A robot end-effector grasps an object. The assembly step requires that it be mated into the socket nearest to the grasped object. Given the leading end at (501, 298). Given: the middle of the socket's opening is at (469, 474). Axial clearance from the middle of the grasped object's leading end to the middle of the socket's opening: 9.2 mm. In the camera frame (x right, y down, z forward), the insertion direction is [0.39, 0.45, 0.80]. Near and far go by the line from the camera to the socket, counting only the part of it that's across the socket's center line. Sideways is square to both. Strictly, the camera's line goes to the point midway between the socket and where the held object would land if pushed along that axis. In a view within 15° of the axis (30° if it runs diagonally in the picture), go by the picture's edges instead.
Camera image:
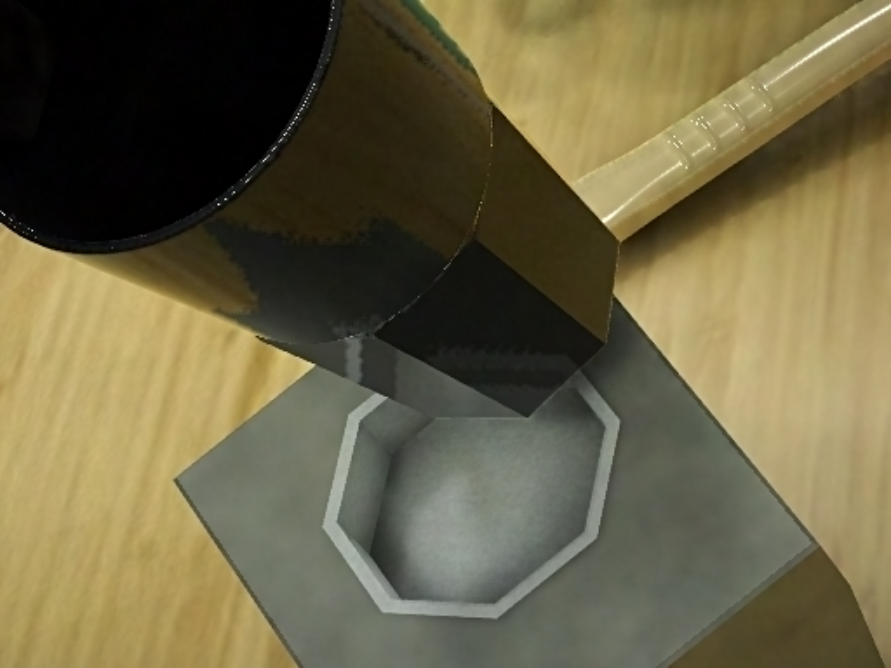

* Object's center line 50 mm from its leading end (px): (377, 207)
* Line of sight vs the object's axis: 35°
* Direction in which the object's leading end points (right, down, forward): [0.47, 0.32, 0.82]
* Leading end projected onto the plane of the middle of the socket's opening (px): (519, 319)
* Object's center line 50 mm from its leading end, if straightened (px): (400, 173)
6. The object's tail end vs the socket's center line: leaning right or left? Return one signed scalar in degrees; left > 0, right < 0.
8
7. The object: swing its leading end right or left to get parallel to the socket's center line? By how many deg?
Left, 8°
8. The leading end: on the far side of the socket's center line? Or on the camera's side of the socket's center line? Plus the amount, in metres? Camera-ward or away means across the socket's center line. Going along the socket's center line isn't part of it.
Far side, 0.0204 m
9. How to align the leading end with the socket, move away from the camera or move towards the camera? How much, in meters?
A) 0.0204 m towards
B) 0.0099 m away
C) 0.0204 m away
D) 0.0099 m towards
A
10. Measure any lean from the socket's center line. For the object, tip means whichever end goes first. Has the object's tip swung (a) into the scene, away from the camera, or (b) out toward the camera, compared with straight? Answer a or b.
a
